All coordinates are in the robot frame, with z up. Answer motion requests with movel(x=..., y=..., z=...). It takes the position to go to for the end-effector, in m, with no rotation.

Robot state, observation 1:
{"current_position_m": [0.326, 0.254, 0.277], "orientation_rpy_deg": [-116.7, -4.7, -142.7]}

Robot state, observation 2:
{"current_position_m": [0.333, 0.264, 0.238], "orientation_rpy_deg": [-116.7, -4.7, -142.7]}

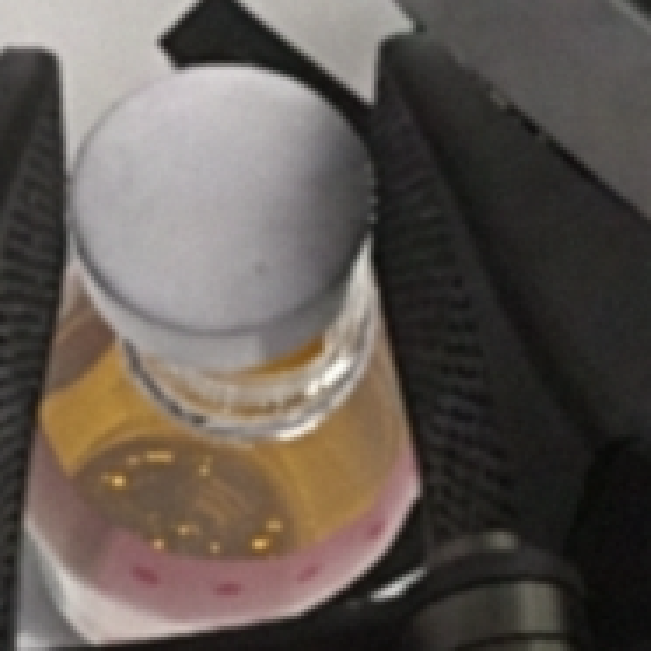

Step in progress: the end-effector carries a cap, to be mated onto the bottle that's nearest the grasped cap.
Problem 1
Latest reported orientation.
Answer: [-116.7, -4.7, -142.7]
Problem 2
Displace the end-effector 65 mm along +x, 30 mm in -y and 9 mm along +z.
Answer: movel(x=0.398, y=0.234, z=0.247)
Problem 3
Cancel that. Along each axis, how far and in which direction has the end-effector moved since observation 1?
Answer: [0.007, 0.010, -0.039]
